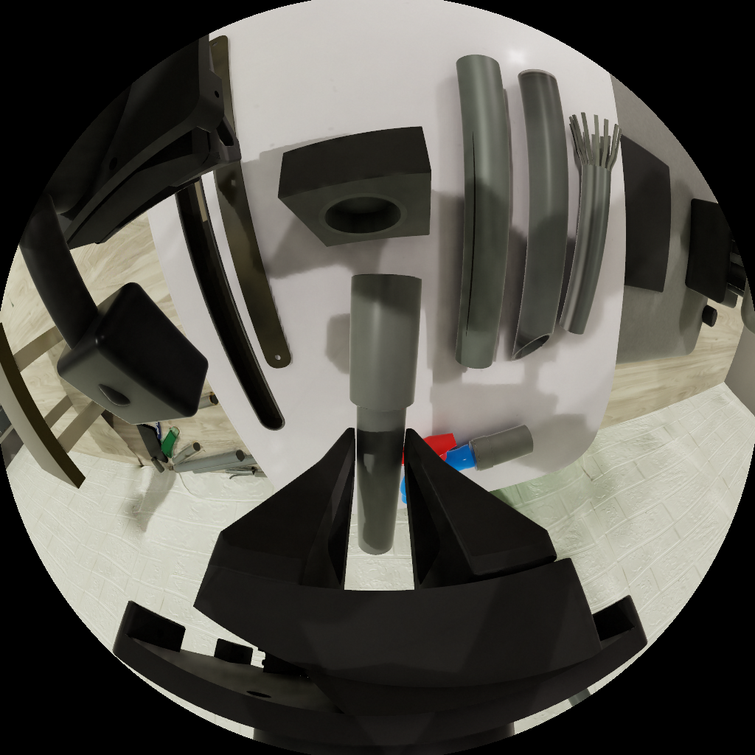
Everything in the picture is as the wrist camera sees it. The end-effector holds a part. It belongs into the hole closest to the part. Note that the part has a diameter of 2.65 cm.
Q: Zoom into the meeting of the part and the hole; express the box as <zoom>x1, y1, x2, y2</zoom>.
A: <zoom>140, 120, 590, 570</zoom>
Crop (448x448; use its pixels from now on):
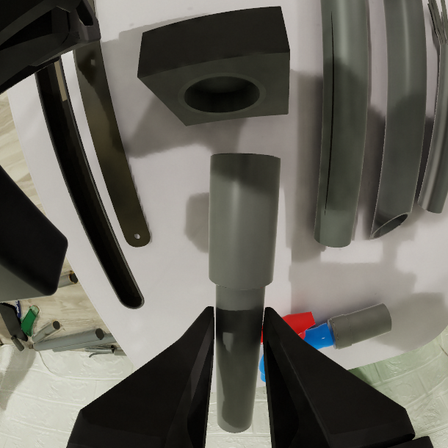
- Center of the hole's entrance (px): (221, 96)
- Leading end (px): (245, 156)
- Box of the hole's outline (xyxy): [183, 76, 259, 112]
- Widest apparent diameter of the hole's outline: 76 px
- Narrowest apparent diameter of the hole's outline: 36 px
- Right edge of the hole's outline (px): (260, 95)
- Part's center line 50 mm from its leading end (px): (240, 281)
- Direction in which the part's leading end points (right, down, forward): [0.03, -0.96, -0.28]
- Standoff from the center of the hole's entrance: 27.3 mm
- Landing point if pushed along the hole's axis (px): (241, 95)
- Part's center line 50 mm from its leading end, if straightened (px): (252, 288)

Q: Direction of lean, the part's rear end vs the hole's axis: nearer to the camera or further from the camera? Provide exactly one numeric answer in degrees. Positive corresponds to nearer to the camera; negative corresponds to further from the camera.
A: -12

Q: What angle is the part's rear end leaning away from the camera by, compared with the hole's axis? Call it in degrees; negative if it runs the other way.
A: 12

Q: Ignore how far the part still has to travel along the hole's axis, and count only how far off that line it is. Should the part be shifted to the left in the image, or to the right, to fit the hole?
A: It should be shifted to the left.

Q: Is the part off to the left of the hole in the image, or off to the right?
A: It's off to the right.

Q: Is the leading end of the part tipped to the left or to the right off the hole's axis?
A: Right

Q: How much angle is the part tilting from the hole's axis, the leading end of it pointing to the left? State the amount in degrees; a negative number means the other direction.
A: -5
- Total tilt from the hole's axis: 13 degrees
